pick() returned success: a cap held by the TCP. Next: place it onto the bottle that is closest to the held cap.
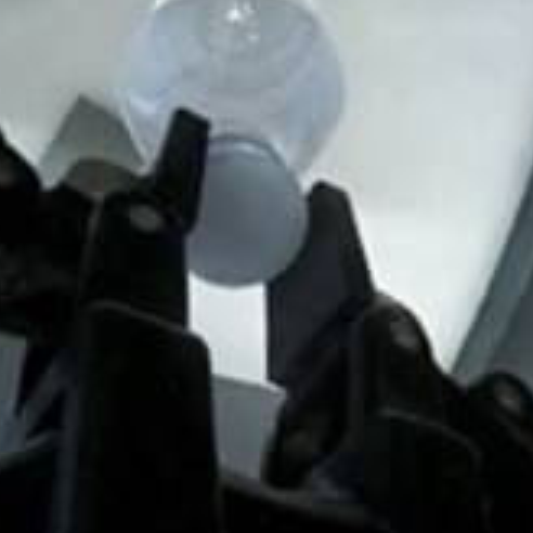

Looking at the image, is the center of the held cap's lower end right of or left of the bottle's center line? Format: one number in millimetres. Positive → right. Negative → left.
+0.2
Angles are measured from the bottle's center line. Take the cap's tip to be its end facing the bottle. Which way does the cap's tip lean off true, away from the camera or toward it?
Away
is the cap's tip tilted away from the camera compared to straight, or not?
yes
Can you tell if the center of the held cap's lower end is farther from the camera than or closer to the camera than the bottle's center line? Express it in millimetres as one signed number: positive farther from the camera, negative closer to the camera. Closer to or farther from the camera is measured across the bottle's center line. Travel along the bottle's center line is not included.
-1.6
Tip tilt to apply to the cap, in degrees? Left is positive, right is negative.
-8°
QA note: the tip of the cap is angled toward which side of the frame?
Left
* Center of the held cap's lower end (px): (227, 201)
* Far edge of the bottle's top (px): (227, 185)
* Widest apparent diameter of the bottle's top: 98 px
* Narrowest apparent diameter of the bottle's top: 87 px
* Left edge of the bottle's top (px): (180, 139)
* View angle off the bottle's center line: 25 degrees
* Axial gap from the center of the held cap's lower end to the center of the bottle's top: 31.6 mm
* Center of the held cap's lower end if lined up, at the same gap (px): (225, 208)
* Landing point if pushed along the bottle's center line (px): (231, 136)
